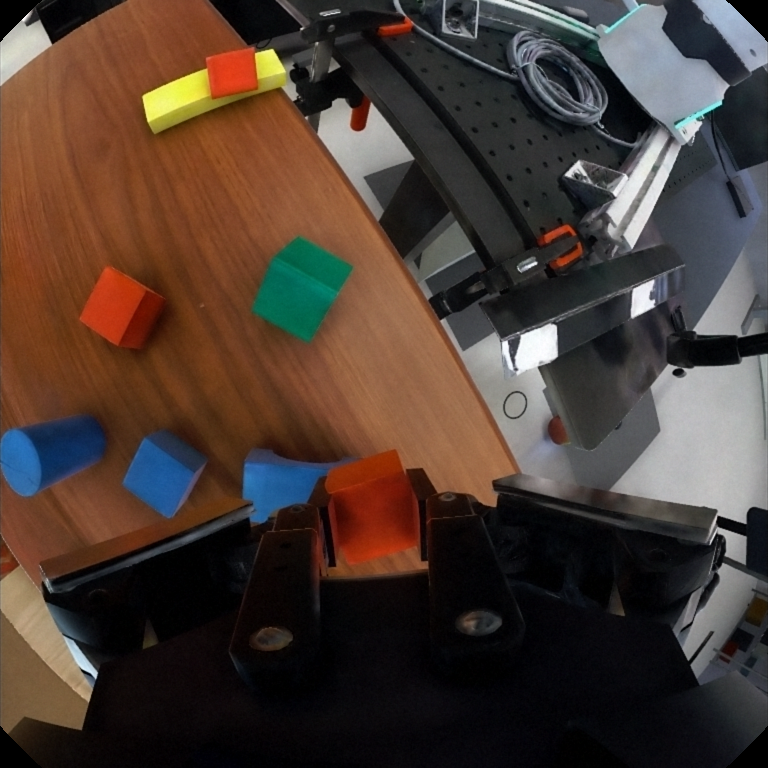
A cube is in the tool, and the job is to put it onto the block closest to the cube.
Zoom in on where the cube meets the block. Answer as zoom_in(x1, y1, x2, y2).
zoom_in(140, 300, 550, 710)
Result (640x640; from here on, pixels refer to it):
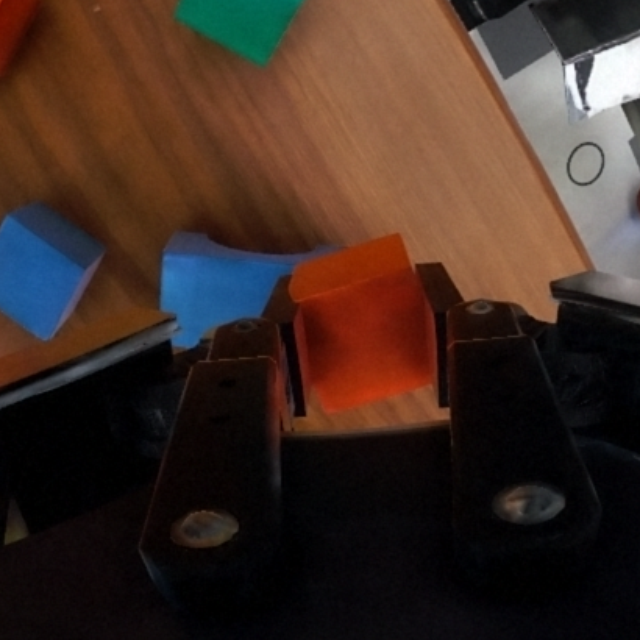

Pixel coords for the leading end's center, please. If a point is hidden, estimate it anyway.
[363, 296]

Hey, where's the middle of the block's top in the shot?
[262, 309]

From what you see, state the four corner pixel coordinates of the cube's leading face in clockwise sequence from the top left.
[294, 264], [399, 230], [431, 326], [329, 357]

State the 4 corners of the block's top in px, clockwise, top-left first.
[161, 250], [369, 269], [357, 359], [158, 345]

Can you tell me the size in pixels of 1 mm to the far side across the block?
3.2

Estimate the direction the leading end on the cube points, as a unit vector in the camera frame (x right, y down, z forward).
[-0.04, -0.05, 1.00]

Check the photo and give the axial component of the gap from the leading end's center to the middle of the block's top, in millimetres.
16

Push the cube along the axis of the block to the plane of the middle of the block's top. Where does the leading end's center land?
[352, 279]

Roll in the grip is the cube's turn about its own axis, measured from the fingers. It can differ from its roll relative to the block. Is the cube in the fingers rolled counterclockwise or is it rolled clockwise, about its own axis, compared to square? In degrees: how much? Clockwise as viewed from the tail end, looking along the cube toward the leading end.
13° counterclockwise

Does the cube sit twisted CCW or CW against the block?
It sits twisted 25° CCW.

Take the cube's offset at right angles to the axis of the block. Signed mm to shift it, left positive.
28 mm

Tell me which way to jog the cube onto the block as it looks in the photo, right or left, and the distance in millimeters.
Left, 28 millimeters

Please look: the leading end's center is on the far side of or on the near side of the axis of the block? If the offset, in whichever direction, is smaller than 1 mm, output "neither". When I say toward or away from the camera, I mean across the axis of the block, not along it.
neither

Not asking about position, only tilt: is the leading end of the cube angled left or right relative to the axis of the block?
right

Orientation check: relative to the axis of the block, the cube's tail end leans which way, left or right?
left
